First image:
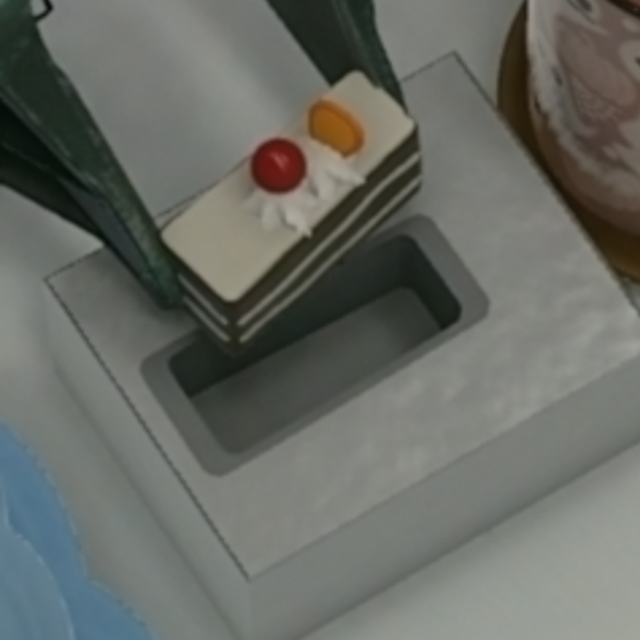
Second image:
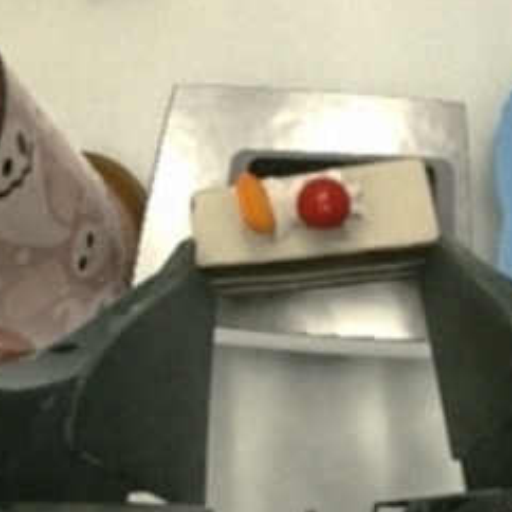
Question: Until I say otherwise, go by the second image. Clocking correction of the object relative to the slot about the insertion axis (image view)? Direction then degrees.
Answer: CW 12 deg
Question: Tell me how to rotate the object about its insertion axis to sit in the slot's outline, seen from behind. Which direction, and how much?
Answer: Clockwise, 12 degrees
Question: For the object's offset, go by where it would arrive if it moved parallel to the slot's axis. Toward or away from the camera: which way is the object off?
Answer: Toward the camera
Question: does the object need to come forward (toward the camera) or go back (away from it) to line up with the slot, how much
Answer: back, 22.5 mm
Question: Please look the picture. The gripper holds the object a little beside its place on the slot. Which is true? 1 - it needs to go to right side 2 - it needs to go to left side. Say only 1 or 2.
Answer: 1
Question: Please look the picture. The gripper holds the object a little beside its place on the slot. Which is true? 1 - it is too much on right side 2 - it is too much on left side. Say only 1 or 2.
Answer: 2
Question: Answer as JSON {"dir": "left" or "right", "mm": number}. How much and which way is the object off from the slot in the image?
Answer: {"dir": "left", "mm": 9.1}
